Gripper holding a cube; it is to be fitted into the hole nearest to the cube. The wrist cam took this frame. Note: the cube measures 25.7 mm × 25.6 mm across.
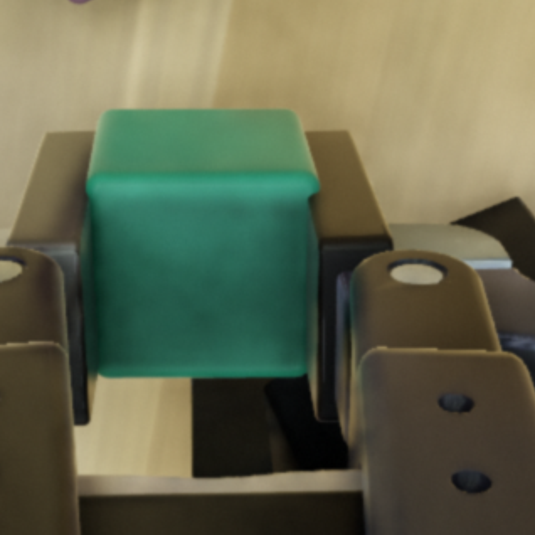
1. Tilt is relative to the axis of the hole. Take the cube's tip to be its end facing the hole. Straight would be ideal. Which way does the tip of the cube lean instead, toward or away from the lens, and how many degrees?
Away from the lens, 5.8°
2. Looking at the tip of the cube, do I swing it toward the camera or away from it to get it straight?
Toward
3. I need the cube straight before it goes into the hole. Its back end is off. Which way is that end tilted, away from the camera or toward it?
Toward the camera.
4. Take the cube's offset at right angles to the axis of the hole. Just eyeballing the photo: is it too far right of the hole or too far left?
It's too far left.
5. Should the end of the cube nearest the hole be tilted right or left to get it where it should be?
right
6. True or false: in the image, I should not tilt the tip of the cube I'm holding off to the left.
True
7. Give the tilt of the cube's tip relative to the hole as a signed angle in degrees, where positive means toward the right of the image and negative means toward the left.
-23.1°
